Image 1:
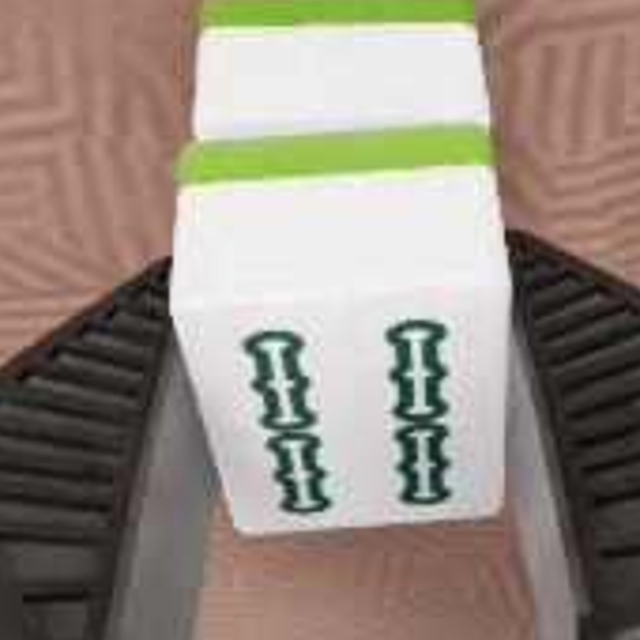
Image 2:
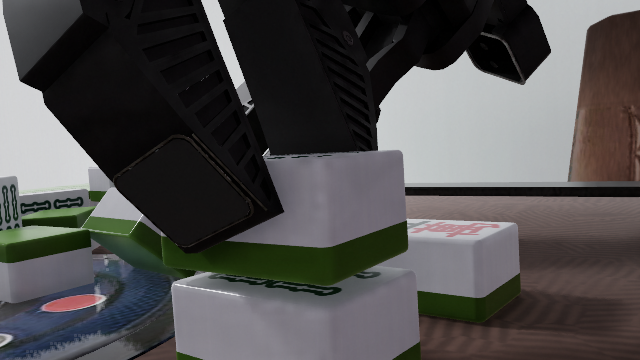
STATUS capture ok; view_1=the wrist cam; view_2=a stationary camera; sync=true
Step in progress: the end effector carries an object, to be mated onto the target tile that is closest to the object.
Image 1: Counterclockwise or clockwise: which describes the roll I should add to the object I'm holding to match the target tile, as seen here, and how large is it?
Clockwise, 3.9°.
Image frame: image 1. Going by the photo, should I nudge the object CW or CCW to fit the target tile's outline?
Nudge it 3.9° CW.
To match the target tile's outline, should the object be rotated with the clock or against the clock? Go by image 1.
with
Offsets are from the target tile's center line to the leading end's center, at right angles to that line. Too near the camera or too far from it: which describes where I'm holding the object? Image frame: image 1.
Too near the camera.
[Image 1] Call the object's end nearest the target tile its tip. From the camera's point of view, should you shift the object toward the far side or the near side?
The far side
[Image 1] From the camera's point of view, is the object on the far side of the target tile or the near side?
The near side
